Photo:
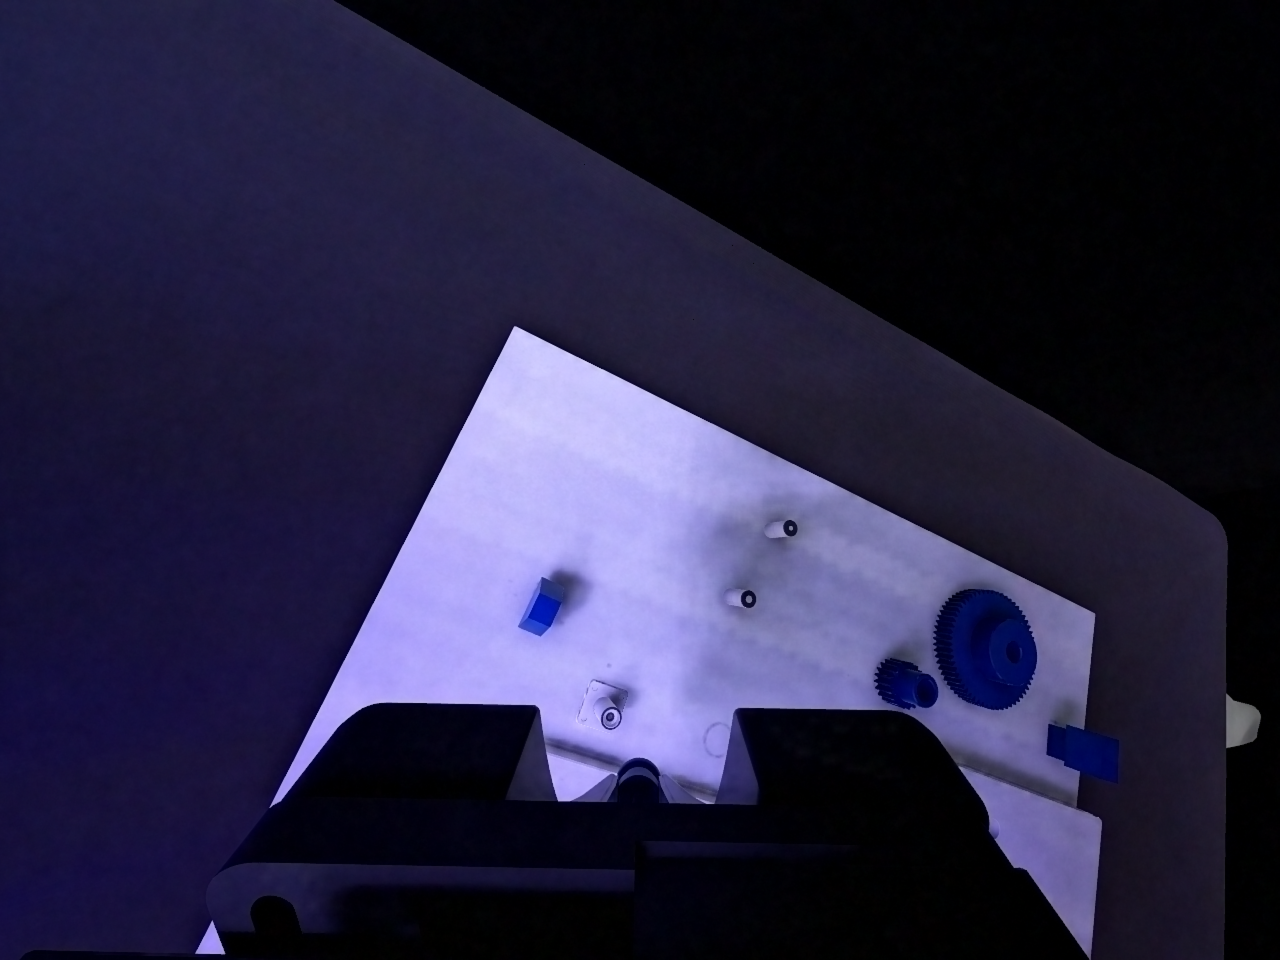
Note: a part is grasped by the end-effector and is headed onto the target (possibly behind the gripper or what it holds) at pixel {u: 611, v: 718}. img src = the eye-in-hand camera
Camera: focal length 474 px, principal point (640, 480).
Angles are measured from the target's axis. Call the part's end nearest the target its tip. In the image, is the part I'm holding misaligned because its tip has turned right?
Yes
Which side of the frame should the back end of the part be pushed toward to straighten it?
Right
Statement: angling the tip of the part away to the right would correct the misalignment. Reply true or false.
false
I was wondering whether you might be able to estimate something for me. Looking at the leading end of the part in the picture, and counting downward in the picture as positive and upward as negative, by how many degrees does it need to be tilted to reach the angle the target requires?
-4.1°
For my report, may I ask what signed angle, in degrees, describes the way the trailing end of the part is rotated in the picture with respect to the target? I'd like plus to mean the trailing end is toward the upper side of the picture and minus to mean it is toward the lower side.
+4.1°
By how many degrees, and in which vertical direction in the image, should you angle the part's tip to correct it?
4.1° up
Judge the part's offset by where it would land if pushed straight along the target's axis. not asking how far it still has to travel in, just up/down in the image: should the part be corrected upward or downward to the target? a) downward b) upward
b
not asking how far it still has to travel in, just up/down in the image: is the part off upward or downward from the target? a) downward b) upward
a
